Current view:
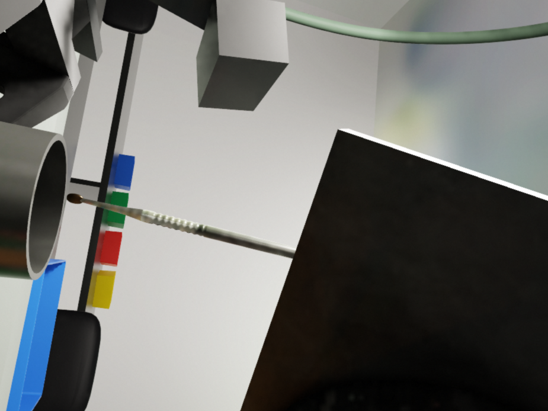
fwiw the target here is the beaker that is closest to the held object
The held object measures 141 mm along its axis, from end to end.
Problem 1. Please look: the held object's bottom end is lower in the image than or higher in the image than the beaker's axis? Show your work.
Leading end at (67, 196), beaker at (49, 206)
Gap along the axis ≈ 4.0 mm
Pushed straight in, it lands at (53, 194)
Its miss has a component of 12.5 px toward the top of the picture
Scale that way ≈ 3.15 px/mm
Offset = 12.5 / 3.15 = 4.0 mm
Answer: Higher
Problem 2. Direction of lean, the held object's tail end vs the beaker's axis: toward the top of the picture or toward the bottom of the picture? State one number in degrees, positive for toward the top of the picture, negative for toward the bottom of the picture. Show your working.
Leading end at (67, 196)
50 mm back along its center line: (217, 234)
If it were straight, that would be at (218, 220)
The difference has a component of 13.6 px toward the bottom of the picture
At about 2.85 px/mm, that's 13.6 / 2.85 = 4.8 mm
Its tail end leans asin(4.8 / 50) = 6° that way, so its leading end points toward the top of the picture
Answer: -6
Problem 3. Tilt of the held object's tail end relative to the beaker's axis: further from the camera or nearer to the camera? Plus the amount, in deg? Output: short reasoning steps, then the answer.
If it were straight, the held object would be seen about 81° from end-on
It's seen about 70° from end-on
Its tail end leans 81 - 70 = 11° nearer to the camera, so its leading end points further from the camera
Answer: Nearer, 11°
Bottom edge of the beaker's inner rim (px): (38, 273)
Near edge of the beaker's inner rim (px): (32, 205)
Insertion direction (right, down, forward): [-0.94, -0.15, -0.30]
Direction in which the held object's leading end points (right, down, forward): [-0.96, -0.25, -0.12]
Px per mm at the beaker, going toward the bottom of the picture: 3.2
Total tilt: 12°
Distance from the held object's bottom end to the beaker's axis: 4.7 mm
